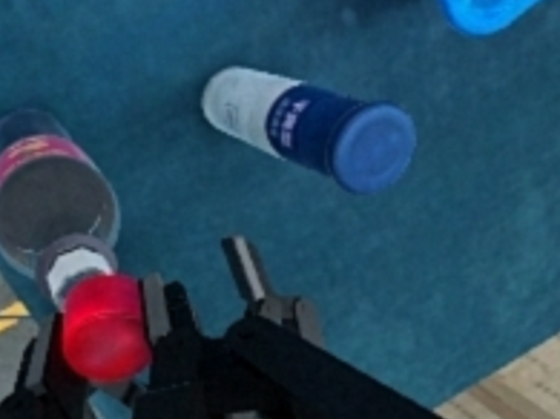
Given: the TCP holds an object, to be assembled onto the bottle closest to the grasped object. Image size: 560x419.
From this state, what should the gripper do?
Tilt the object's back end 13° right and 5° to the near side, pivoting on its leading end. Shift the object 5.1 mm left. Then slide it straight on.
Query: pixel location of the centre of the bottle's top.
(87, 296)
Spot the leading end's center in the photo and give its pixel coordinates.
(108, 309)
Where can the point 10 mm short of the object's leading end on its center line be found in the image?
(109, 329)
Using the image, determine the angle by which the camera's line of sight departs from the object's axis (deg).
40
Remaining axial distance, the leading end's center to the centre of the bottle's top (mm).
13.8 mm
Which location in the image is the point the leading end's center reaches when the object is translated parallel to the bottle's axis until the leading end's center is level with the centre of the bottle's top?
(99, 290)
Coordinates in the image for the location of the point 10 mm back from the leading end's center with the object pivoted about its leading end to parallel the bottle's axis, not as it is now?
(115, 325)
